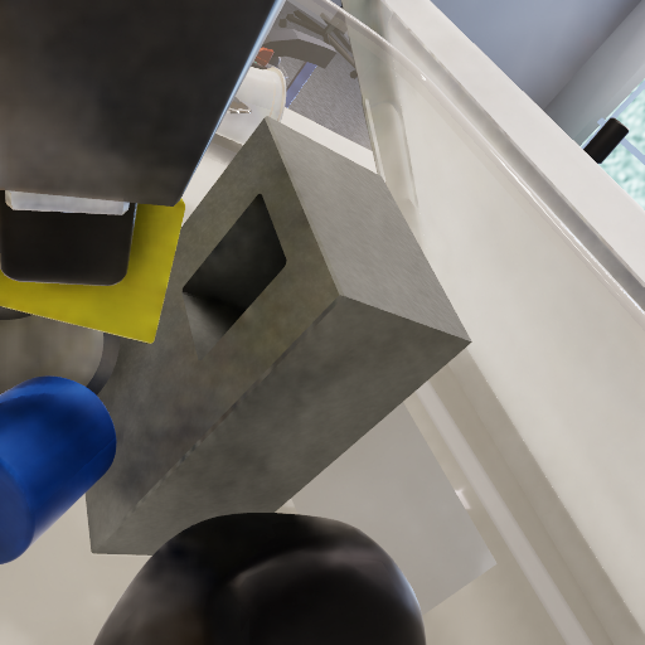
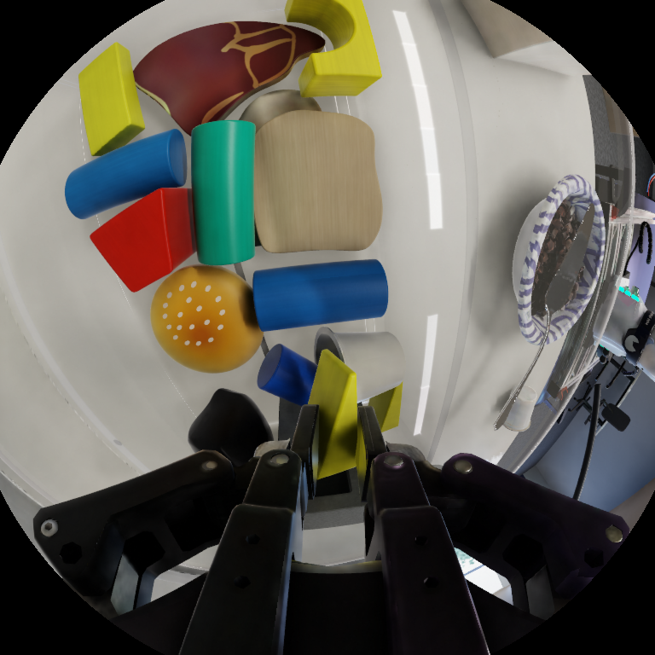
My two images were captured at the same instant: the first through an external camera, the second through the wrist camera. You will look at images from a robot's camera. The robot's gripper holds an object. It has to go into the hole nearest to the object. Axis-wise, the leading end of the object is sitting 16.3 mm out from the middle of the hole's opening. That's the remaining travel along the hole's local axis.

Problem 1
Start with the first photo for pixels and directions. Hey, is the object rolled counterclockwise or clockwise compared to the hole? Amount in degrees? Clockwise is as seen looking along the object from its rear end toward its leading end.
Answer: 16° counterclockwise

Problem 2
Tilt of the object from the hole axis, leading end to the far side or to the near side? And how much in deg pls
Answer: 11° to the near side

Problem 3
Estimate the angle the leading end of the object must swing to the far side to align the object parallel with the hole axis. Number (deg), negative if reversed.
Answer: 11

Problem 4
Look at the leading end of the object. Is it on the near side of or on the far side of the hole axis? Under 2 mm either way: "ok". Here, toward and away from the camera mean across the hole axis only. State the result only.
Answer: ok

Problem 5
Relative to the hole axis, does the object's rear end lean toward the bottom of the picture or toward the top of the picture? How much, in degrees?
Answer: 12° down

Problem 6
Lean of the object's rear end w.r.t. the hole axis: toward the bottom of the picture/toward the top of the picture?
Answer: Down
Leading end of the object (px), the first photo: (159, 253)
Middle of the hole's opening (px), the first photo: (229, 277)
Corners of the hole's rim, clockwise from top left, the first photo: (260, 191), (287, 263), (198, 363), (181, 289)
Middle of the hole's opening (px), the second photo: (327, 468)
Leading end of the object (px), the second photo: (325, 453)
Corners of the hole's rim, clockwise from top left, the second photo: (305, 446), (343, 442), (352, 492), (309, 497)
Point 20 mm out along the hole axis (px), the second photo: (323, 450)
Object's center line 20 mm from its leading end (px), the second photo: (321, 420)
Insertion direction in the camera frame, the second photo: [0.08, 0.85, 0.52]
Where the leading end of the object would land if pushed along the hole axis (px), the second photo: (328, 468)
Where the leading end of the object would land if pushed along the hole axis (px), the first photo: (228, 276)
